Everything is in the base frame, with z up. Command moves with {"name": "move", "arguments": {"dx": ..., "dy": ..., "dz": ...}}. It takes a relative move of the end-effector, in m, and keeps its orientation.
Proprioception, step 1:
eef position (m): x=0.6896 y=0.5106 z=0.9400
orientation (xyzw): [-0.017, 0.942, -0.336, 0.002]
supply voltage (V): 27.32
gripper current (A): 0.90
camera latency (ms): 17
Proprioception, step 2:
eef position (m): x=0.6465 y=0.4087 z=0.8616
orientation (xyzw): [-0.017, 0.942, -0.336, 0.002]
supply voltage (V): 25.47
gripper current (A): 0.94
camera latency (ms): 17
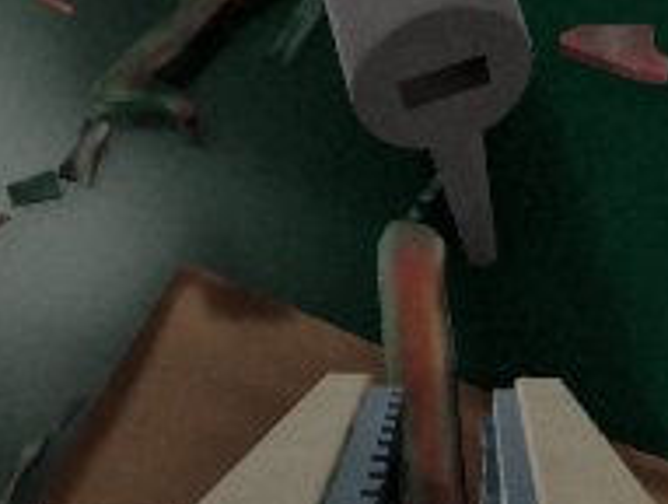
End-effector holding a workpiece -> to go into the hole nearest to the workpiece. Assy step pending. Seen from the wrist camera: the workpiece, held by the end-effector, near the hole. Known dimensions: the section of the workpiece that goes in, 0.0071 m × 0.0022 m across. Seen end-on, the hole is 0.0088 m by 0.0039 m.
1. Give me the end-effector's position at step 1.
x=0.6896 y=0.5106 z=0.9400

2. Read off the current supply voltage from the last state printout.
25.47 V
